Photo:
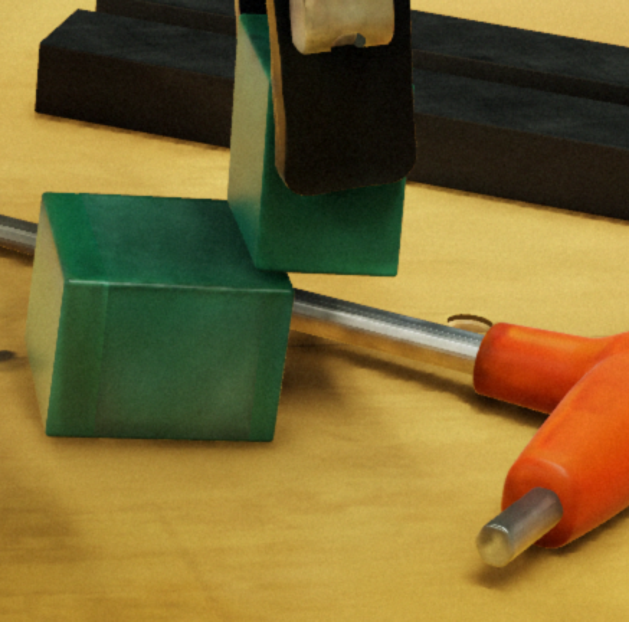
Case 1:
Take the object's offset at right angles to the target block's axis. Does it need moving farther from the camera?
No.

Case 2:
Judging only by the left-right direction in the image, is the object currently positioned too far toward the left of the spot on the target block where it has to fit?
No
